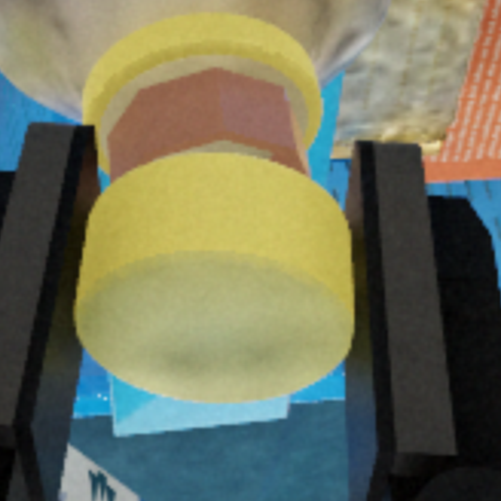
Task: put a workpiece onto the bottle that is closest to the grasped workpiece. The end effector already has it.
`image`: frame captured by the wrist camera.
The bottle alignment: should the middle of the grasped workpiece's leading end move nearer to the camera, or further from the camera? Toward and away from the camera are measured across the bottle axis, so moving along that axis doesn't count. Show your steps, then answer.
Leading end at [218, 231], bottle at [214, 198]
Gap along the axis ≈ 6.4 mm
Pushed straight on, it lands at [212, 186]
Its miss has a component of 12.3 px nearer to the camera
Scale that way ≈ 5.24 px/mm
Offset = 12.3 / 5.24 = 2.3 mm
Answer: further

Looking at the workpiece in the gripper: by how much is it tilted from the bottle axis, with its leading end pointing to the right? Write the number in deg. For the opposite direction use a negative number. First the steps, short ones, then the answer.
Leading end at [218, 231]
10 mm back along its center line: [214, 308]
If it were straight, that would be at [228, 308]
The difference has a component of 13.9 px to the left
At about 9.43 px/mm, that's 13.9 / 9.43 = 1.5 mm
Its rear end leans asin(1.5 / 10) = 9° that way, so its leading end points to the right
Answer: 9

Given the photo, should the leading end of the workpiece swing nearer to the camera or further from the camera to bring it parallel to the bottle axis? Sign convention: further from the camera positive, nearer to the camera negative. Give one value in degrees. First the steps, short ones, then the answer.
Leading end at [218, 231]
10 mm back along its center line: [214, 308]
If it were straight, that would be at [228, 308]
The difference has a component of 1.3 px nearer to the camera
At about 5.09 px/mm, that's 1.3 / 5.09 = 0.3 mm
Its rear end leans asin(0.3 / 10) = 2° that way, so its leading end points further from the camera
Answer: -2

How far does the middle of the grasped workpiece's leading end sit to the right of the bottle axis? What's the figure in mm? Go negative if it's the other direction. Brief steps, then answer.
Leading end at [218, 231], bottle at [214, 198]
Gap along the axis ≈ 6.4 mm
Pushed straight on, it lands at [212, 186]
Its miss has a component of 0.3 px to the left
Scale that way ≈ 8.57 px/mm
Offset = 0.3 / 8.57 = 0.0 mm
Answer: 0.0
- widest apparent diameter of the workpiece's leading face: 262 px
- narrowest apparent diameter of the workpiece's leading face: 157 px
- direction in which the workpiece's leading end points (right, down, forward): [0.05, -0.70, 0.71]
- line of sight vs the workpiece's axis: 54°
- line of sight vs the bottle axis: 53°
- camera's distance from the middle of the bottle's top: 13.7 cm
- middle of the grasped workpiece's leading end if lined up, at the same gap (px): [220, 243]
